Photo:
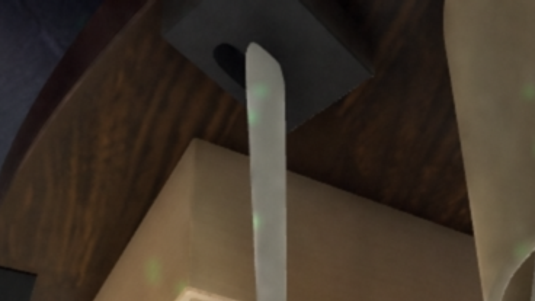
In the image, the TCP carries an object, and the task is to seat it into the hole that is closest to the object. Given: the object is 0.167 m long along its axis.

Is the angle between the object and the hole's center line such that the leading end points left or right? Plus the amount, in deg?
1.1° left
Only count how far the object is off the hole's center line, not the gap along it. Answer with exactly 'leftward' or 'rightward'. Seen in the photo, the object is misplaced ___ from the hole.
rightward
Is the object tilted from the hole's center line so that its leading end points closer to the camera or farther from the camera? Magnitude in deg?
4.0° closer
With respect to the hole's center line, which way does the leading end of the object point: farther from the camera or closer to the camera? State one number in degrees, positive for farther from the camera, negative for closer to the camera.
-4.0
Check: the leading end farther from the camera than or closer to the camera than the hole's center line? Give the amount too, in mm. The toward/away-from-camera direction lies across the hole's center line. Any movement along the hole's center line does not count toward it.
8 mm closer
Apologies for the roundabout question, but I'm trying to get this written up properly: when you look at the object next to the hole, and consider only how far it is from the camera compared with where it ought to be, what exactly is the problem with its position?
It's too close to the camera
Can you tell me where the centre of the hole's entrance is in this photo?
(240, 68)
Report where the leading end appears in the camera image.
(264, 56)
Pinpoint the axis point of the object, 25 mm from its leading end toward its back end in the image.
(266, 130)
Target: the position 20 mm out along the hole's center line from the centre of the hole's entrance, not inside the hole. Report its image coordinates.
(239, 121)
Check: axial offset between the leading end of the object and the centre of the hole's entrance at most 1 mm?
No
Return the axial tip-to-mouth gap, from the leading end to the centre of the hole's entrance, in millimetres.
5
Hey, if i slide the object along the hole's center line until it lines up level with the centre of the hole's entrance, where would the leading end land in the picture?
(264, 42)
